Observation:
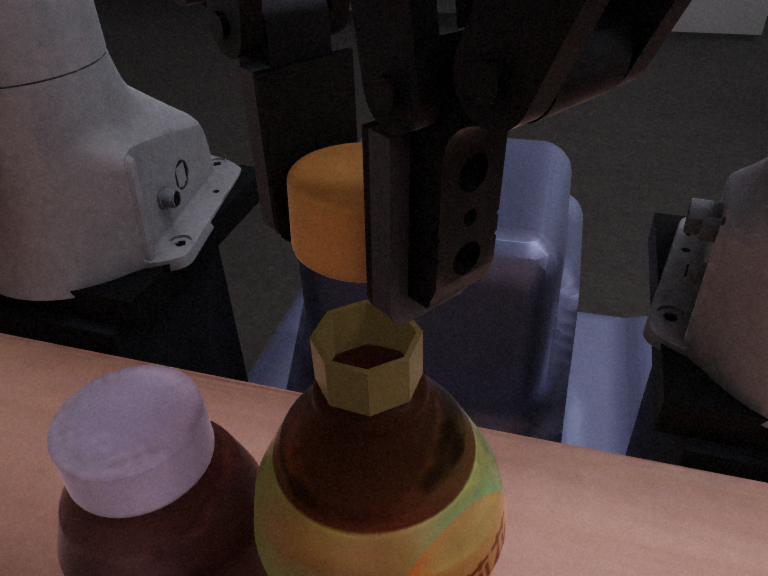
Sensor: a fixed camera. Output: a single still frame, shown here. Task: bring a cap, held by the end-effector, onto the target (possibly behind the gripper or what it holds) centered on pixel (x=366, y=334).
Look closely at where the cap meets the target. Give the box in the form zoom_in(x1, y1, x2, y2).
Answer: zoom_in(220, 180, 460, 420)
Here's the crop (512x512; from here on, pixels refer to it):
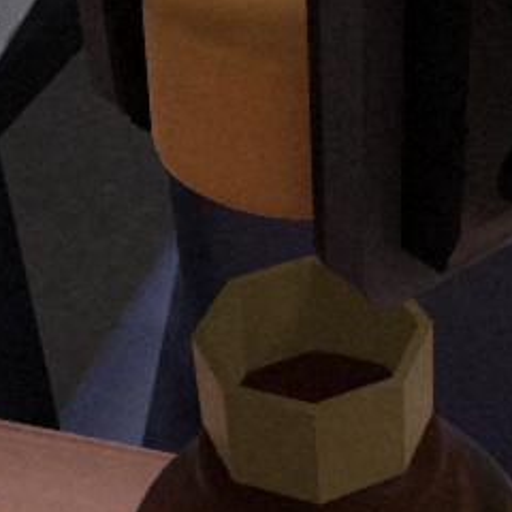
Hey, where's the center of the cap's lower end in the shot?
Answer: [313, 135]
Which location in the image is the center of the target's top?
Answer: [312, 329]
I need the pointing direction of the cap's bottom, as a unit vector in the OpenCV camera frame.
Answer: [-0.01, 0.82, 0.57]
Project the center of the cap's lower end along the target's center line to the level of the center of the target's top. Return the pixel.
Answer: [324, 319]
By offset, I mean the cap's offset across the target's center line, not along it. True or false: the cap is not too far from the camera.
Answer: False
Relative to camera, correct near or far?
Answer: Near
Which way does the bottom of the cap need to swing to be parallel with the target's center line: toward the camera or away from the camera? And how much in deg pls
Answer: Away, 2°
